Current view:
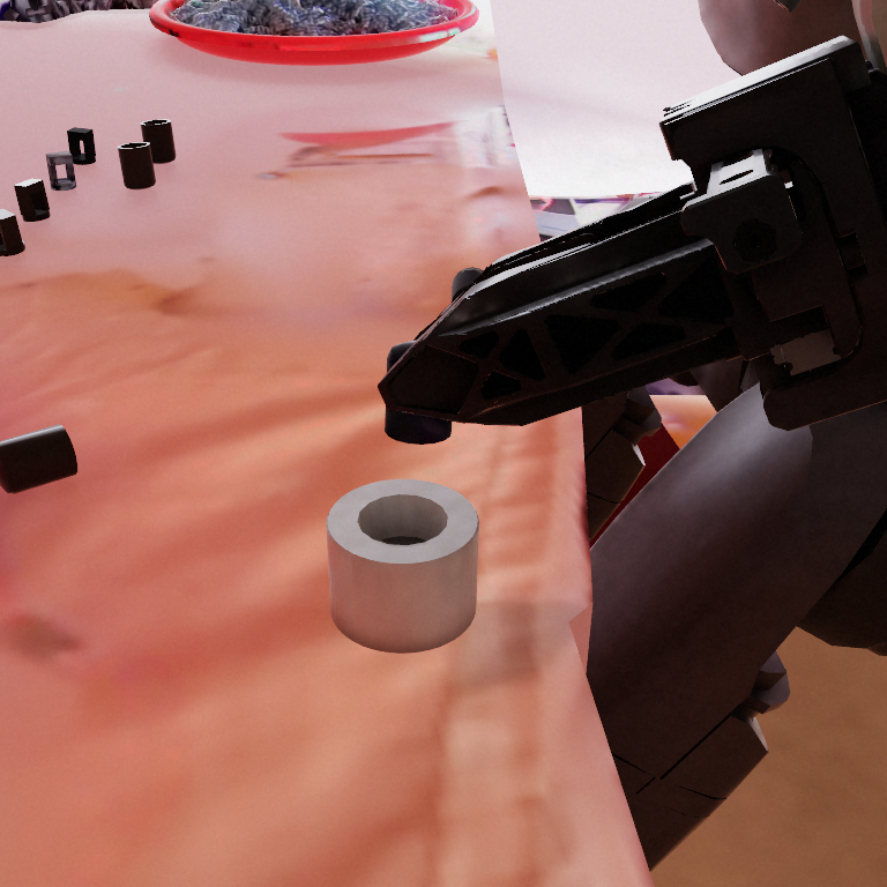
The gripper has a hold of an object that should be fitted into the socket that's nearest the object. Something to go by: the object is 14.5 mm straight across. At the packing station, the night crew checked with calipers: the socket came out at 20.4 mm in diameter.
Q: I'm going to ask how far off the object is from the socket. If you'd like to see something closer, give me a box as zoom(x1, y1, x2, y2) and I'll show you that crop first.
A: zoom(310, 410, 540, 640)
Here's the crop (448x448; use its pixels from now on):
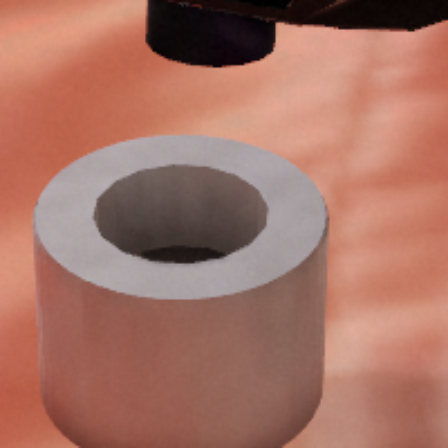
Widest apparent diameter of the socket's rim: 173 px
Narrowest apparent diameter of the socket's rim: 98 px
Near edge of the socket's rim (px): [180, 264]
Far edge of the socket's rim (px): [181, 164]
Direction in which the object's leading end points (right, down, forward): [-0.05, 0.92, 0.40]
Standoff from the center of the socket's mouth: 2.25 cm
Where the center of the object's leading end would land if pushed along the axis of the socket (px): [210, 207]
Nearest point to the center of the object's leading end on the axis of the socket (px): [179, 46]
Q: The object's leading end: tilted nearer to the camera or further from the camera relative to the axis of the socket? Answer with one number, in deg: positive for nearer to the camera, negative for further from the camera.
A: 7
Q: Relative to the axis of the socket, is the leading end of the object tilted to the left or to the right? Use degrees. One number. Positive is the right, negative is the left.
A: -2
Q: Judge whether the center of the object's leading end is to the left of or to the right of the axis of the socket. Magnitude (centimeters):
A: 0.35 cm right
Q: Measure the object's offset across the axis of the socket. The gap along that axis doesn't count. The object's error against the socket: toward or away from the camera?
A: Away
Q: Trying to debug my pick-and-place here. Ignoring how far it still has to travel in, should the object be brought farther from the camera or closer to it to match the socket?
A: Closer
